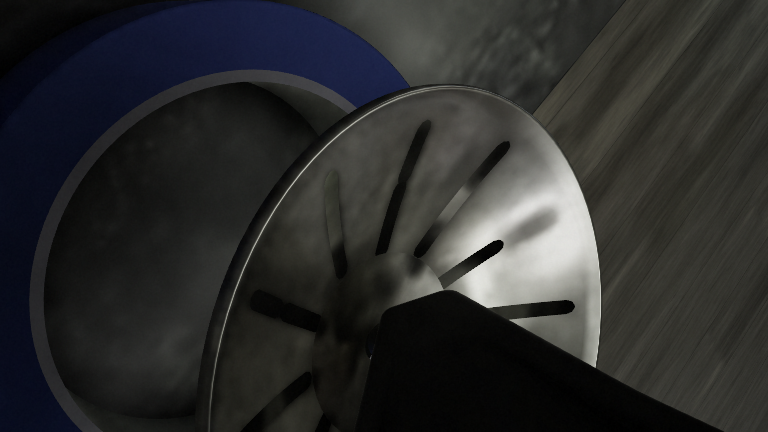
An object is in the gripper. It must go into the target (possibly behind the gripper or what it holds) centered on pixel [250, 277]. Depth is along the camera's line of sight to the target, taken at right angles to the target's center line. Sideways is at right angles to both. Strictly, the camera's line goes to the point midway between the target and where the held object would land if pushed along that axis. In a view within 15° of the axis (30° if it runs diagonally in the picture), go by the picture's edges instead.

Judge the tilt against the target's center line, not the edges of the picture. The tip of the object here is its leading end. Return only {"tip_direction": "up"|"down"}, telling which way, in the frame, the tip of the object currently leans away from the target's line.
{"tip_direction": "down"}
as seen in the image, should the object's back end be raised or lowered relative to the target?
it should be lowered.
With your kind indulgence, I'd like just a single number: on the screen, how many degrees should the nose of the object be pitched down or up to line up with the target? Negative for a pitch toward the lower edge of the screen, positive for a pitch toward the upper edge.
+7°
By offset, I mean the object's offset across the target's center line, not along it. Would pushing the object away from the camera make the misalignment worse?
Yes
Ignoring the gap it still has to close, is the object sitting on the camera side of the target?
No
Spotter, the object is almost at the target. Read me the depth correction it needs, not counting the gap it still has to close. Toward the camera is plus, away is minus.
+4 mm
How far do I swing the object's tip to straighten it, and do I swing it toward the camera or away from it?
2°, away from the camera
